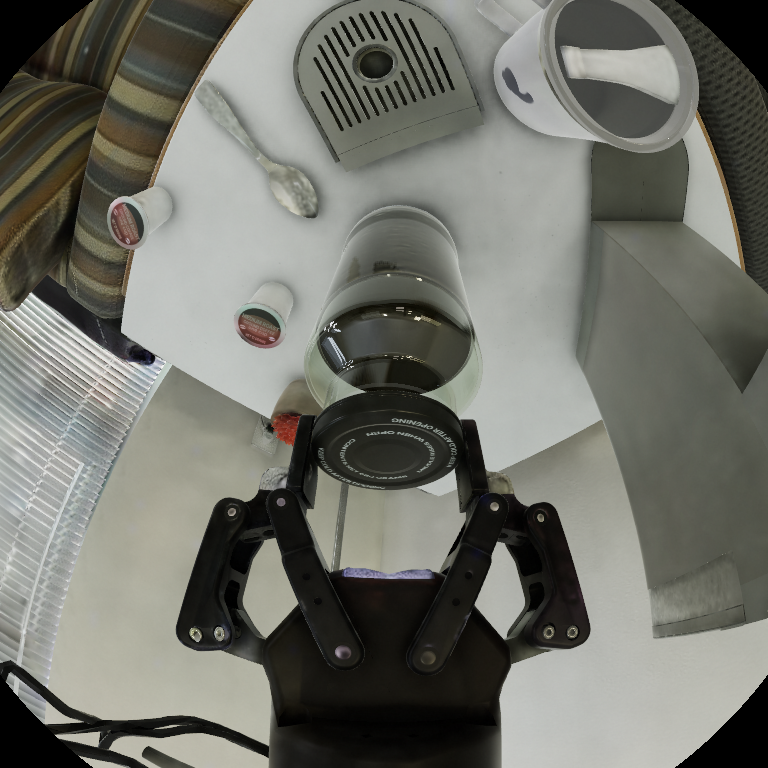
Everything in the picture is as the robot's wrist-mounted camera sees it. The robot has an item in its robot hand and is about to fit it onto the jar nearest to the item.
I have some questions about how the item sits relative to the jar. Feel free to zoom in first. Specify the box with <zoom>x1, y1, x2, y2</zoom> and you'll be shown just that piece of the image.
<zoom>320, 280, 560, 520</zoom>
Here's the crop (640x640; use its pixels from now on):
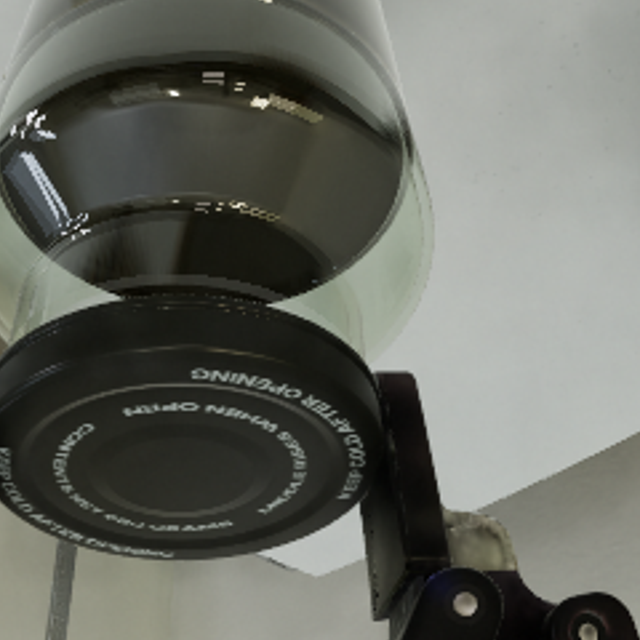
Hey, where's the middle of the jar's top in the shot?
(184, 400)
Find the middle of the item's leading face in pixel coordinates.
(180, 427)
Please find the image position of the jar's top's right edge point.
(366, 410)
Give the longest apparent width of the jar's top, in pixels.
366 px
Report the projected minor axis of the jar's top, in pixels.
217 px
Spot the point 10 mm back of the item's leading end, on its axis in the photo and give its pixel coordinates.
(179, 479)
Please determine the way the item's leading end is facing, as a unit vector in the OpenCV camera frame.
[0.01, -0.73, 0.68]
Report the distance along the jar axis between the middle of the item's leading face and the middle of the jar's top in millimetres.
2.2 mm
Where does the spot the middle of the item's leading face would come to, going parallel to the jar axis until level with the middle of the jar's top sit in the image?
(180, 416)
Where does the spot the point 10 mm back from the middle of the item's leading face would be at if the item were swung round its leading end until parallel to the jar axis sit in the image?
(176, 478)
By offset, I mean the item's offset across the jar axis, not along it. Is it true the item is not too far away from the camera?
No
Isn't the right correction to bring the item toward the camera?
Yes
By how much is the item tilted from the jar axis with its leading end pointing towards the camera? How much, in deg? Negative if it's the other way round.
0.2
